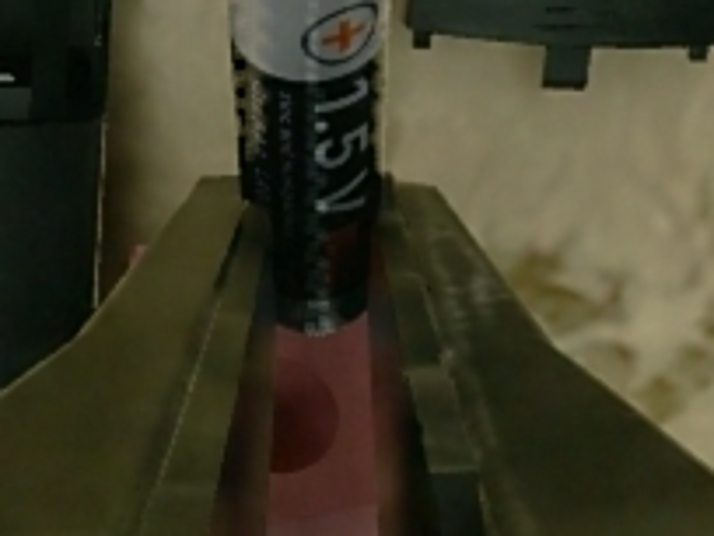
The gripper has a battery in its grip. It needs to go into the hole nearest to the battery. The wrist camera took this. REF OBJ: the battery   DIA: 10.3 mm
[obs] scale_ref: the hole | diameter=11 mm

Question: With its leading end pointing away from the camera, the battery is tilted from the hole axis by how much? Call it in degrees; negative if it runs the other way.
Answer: 3

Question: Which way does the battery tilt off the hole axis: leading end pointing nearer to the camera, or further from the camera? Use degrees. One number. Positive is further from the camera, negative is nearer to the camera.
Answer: 3

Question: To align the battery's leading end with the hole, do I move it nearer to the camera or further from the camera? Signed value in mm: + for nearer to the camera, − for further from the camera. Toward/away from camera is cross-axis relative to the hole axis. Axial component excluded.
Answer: -0.3

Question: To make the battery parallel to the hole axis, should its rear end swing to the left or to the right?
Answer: Right

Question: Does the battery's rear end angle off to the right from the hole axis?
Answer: No

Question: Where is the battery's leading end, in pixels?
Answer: [312, 277]

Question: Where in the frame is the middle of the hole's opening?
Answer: [275, 414]

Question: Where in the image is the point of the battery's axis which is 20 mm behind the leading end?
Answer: [310, 130]

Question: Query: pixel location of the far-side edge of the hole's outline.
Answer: [290, 359]

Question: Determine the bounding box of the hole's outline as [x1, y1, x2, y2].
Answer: [212, 356, 338, 473]

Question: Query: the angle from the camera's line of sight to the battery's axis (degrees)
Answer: 30°

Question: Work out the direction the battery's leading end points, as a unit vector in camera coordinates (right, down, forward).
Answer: [0.02, 0.63, 0.78]

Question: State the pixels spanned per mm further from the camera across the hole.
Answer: 10.5

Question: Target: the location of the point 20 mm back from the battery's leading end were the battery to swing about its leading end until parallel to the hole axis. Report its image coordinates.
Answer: [353, 127]

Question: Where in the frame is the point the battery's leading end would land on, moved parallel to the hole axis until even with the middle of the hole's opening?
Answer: [275, 417]

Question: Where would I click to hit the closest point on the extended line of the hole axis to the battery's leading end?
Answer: [313, 274]
